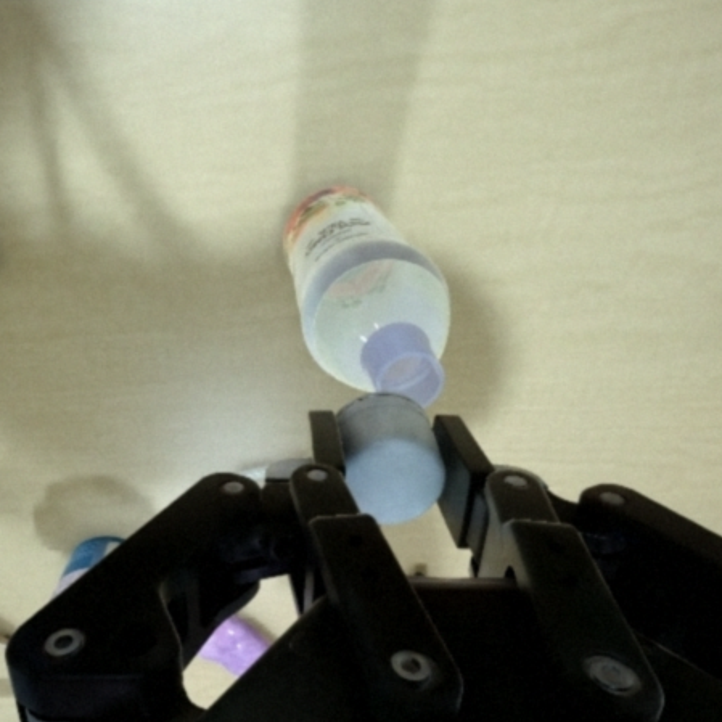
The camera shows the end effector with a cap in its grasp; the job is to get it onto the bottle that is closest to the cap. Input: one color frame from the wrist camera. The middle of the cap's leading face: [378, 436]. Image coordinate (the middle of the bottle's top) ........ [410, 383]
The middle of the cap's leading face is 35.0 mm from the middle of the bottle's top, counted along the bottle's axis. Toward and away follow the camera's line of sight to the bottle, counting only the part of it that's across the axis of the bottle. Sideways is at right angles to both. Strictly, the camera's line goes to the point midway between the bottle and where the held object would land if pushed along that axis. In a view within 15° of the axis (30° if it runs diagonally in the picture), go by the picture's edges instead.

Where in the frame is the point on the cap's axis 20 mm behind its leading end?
[387, 474]
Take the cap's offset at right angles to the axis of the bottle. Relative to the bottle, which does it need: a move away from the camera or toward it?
away
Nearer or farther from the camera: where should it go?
farther
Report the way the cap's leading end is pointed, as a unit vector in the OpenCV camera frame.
[0.00, -0.50, 0.87]
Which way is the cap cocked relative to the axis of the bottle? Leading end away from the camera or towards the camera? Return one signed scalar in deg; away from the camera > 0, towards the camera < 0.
4
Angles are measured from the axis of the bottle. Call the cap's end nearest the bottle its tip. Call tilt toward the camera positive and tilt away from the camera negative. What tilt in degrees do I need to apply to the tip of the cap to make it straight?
+4°
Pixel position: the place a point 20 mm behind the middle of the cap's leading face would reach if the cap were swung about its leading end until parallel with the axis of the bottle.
[392, 476]
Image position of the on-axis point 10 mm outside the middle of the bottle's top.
[417, 397]
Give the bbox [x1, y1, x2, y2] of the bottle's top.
[376, 351, 444, 412]
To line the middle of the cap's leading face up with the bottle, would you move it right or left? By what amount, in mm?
right, 16.5 mm
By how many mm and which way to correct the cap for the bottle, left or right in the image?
16.5 mm right
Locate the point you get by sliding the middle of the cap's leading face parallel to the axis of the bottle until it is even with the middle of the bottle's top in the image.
[358, 381]
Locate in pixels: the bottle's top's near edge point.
[398, 355]
